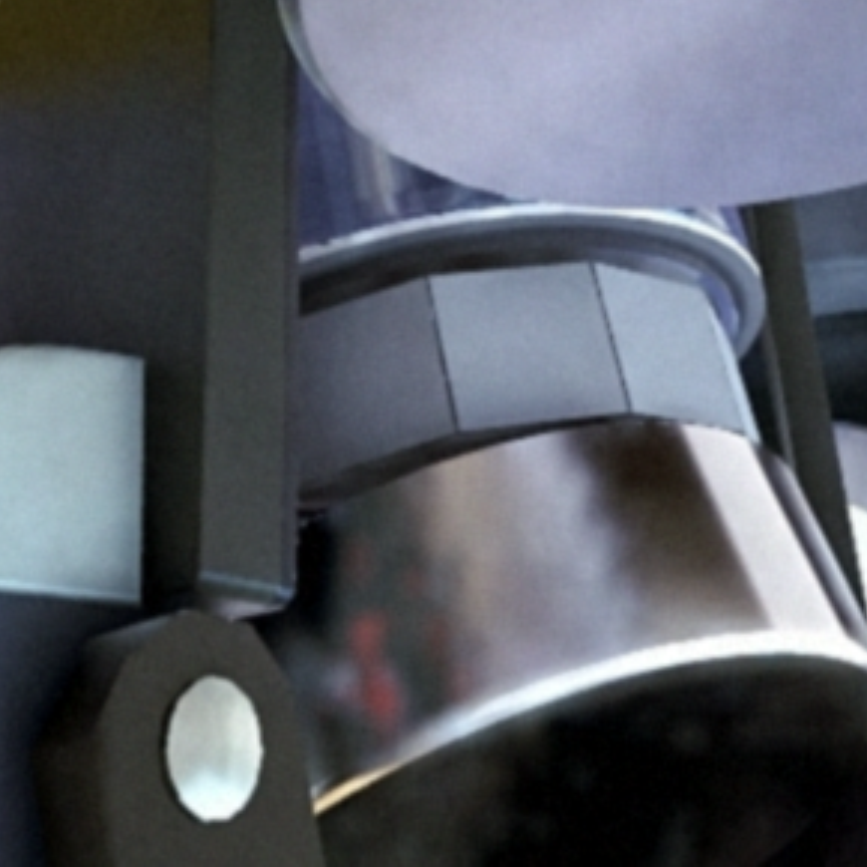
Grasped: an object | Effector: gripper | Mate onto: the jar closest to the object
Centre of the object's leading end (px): (458, 640)
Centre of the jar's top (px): (469, 549)
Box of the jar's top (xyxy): [156, 416, 771, 660]
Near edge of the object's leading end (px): (415, 468)
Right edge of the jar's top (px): (771, 478)
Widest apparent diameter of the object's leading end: 762 px
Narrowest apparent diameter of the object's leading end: 309 px
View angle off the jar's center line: 72.8°
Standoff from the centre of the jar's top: 4.7 mm
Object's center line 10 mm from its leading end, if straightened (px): (495, 832)
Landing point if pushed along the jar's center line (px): (442, 558)
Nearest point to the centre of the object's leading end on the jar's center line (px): (485, 632)

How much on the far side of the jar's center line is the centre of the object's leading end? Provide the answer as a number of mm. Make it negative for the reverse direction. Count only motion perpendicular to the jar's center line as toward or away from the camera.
0.4

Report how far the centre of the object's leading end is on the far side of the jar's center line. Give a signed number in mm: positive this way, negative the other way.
0.4

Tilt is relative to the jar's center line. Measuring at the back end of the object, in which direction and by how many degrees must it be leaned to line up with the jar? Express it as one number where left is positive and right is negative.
+7.7°

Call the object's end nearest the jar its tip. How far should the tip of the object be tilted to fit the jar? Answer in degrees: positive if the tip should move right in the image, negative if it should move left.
+7.7°

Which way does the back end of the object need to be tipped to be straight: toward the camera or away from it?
The back end needs to be tipped away from the camera.

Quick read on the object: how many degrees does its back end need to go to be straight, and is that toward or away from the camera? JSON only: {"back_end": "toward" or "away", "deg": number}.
{"back_end": "away", "deg": 7.0}
